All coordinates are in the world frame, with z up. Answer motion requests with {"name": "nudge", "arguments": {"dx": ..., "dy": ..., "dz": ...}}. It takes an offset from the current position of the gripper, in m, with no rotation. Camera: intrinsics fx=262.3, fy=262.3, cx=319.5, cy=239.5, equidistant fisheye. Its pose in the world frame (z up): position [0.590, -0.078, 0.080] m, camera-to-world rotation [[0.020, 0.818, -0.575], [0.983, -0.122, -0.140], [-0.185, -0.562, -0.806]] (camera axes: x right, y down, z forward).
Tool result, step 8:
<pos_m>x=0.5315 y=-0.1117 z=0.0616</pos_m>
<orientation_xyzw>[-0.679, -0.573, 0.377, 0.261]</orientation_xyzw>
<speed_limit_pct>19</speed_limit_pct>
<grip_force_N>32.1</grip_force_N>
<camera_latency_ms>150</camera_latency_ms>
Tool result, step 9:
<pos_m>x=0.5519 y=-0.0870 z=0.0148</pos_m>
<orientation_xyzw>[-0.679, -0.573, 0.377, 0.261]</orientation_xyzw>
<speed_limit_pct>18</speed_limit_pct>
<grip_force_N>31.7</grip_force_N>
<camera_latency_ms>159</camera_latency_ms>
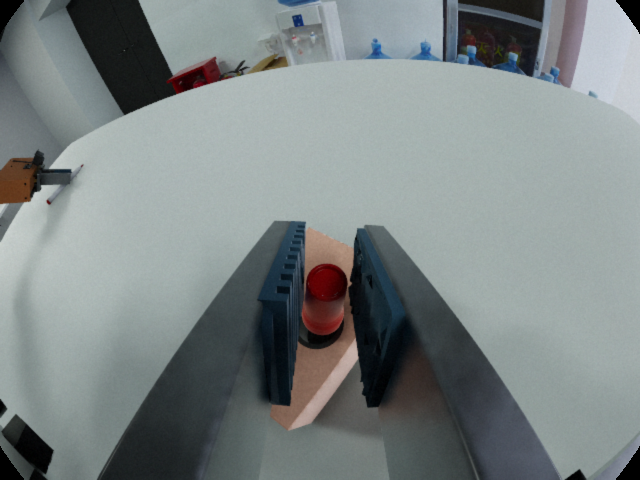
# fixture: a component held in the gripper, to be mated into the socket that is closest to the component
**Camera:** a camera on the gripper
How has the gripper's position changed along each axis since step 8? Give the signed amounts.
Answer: x=0.0204 y=0.0247 z=-0.0468
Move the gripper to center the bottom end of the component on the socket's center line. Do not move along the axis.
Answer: {"name": "nudge", "arguments": {"dx": 0.0018, "dy": -0.0023, "dz": 0.0000}}
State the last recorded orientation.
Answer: [-0.679, -0.573, 0.377, 0.261]
